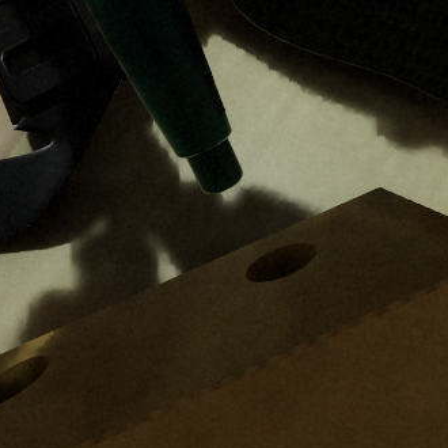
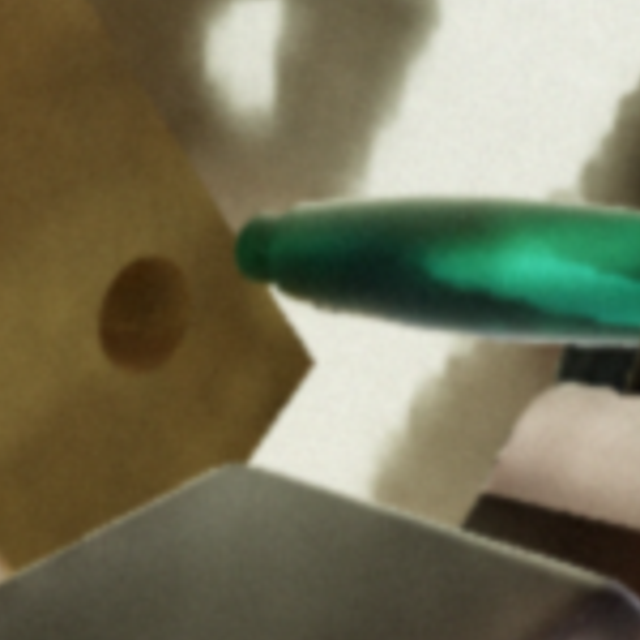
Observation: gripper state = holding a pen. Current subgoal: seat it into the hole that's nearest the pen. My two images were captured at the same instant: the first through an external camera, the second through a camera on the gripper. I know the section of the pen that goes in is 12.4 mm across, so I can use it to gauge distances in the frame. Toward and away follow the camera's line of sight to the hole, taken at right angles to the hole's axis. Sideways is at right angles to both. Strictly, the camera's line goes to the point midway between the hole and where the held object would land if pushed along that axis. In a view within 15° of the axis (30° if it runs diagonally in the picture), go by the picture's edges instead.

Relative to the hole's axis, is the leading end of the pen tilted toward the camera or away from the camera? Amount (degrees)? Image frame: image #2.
away, 3.4°
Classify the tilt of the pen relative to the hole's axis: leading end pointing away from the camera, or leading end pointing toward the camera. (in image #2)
away
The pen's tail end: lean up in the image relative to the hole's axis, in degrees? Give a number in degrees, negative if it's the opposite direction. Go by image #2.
0.3
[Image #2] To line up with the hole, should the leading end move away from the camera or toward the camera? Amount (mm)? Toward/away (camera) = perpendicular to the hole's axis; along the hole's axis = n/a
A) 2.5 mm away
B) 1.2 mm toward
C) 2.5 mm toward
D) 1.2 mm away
C
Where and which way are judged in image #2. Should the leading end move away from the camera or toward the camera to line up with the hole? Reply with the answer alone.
toward
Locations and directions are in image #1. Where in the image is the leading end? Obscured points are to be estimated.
(225, 186)
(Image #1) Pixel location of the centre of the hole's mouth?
(280, 261)
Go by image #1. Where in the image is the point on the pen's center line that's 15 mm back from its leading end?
(185, 103)
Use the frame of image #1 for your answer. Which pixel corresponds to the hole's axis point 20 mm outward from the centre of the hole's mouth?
(236, 152)
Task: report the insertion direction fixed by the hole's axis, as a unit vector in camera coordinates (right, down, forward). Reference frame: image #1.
[0.35, 0.83, 0.43]
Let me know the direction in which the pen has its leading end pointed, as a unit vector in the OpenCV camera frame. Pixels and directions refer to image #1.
[0.39, 0.80, 0.46]
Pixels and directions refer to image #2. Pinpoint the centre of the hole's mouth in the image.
(146, 314)
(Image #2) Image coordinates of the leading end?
(256, 248)
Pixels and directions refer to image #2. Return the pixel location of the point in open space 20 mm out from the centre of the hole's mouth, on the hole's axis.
(262, 330)
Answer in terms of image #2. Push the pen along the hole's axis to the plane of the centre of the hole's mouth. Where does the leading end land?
(176, 241)
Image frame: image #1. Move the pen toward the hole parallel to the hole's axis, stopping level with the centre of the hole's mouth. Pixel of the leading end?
(254, 255)
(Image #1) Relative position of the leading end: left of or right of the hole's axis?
left
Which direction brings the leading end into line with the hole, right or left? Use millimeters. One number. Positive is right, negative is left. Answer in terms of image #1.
3.9
